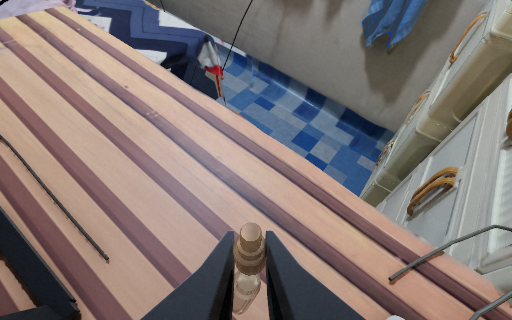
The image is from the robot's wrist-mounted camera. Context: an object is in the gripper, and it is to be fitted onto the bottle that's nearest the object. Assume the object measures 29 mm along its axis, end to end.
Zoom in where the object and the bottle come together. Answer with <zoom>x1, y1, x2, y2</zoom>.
<zoom>200, 210, 300, 310</zoom>
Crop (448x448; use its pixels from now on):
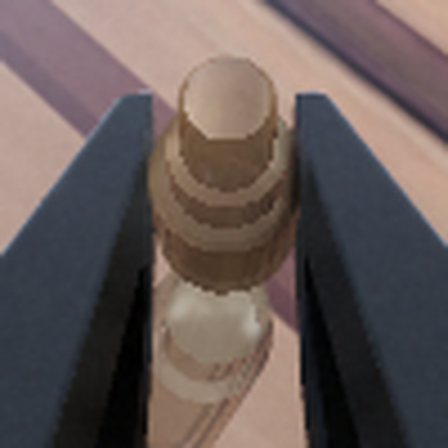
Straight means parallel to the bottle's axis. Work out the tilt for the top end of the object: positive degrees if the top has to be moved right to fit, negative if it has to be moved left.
+5.1°
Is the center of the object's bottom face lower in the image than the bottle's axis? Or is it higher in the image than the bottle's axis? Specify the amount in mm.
6.7 mm higher
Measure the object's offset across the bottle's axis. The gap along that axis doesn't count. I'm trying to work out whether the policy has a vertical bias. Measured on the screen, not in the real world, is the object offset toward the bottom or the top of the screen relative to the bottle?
Top
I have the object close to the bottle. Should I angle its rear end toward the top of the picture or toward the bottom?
Bottom
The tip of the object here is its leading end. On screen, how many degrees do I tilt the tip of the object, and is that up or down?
1.5°, up
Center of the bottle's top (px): [217, 305]
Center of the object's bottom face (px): [226, 218]
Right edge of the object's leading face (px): [298, 218]
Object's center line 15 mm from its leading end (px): [226, 163]
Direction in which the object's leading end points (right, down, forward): [-0.02, 0.62, 0.78]
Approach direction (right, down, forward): [-0.11, 0.60, 0.79]
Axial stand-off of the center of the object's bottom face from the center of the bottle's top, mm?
Unclear when looking along the axis: probably 0 to 12 mm. A side view would help.
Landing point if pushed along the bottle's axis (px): [221, 234]
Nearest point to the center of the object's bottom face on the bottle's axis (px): [222, 291]
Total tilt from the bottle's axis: 5.4 degrees
